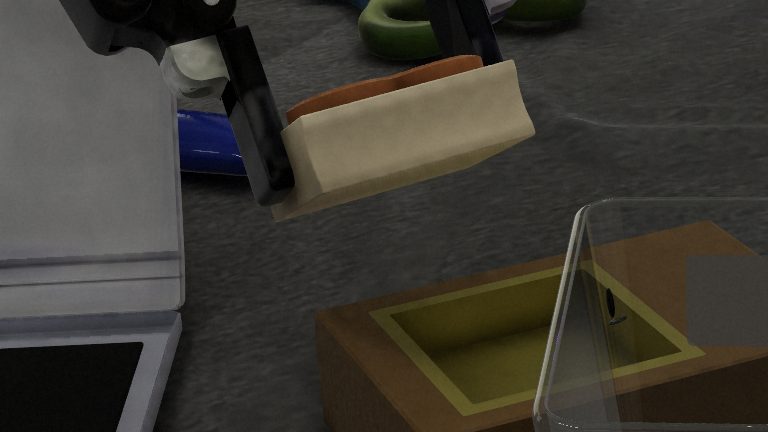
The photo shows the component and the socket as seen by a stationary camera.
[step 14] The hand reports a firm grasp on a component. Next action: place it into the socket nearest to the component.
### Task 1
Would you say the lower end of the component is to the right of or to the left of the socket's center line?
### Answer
left

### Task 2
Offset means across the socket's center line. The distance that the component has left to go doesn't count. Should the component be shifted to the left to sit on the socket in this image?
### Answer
No

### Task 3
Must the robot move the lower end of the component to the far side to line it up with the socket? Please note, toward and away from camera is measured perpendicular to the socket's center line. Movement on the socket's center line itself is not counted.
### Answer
no

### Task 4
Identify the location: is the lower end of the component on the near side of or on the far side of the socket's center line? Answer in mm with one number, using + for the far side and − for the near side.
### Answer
7

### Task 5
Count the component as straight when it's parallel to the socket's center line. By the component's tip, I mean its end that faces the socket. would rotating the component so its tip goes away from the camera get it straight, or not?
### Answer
yes

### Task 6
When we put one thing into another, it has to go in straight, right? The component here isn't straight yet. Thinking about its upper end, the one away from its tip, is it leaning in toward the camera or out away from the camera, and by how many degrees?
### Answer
Out away from the camera, 26 degrees.
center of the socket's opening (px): (531, 332)
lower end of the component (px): (401, 179)
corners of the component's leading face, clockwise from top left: (274, 222), (323, 193), (536, 133), (469, 167)
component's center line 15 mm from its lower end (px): (382, 117)
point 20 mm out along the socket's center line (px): (527, 255)
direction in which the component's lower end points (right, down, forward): [0.29, 0.96, -0.05]
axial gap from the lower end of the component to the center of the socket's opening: 38 mm
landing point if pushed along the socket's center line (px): (412, 327)
